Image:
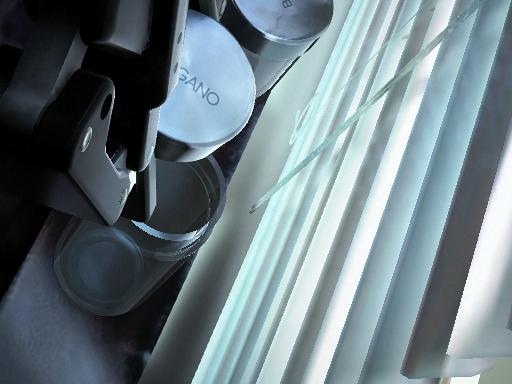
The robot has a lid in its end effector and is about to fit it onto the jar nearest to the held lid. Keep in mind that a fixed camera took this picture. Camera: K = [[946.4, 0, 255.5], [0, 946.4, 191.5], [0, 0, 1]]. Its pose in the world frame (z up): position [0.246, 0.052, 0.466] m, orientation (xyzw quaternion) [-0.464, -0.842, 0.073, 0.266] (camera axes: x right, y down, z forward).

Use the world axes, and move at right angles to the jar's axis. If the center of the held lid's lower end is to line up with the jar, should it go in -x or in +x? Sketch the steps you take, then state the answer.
Move right ≈ 12.0 mm, along [-0.46, 0.89, 0.00]
Move down in the image ≈ 13.8 mm, along [0.89, 0.46, 0.00]
x: 12.0 × -0.46 + 13.8 × 0.89 = 6.8 mm
Final answer: +x
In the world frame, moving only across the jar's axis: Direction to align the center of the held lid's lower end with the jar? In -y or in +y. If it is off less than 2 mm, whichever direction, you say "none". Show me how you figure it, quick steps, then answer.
Move right ≈ 12.0 mm, along [-0.46, 0.89, 0.00]
Move down in the image ≈ 13.8 mm, along [0.89, 0.46, 0.00]
y: 12.0 × 0.89 + 13.8 × 0.46 = 17.0 mm
Final answer: +y
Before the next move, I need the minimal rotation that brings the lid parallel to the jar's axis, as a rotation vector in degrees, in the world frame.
[6, 1, 0]
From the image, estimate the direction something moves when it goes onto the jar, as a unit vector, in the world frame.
[0.00, 0.00, -1.00]
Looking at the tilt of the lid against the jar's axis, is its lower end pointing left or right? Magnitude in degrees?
left, 6°
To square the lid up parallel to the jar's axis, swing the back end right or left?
left
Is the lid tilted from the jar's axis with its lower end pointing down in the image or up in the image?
up
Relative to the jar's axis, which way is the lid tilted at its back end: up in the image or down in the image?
down
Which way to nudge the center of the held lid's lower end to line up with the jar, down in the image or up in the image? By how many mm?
down, 13.8 mm
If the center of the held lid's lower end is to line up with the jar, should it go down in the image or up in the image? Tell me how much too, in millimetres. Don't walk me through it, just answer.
down, 13.8 mm
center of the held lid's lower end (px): (169, 92)
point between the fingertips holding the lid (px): (150, 150)
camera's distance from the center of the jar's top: 30.8 cm
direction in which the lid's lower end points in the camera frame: [-0.47, 0.32, 0.82]
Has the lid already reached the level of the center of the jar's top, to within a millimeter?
no
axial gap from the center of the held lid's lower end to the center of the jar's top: 33.9 mm
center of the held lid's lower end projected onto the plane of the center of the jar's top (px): (137, 140)
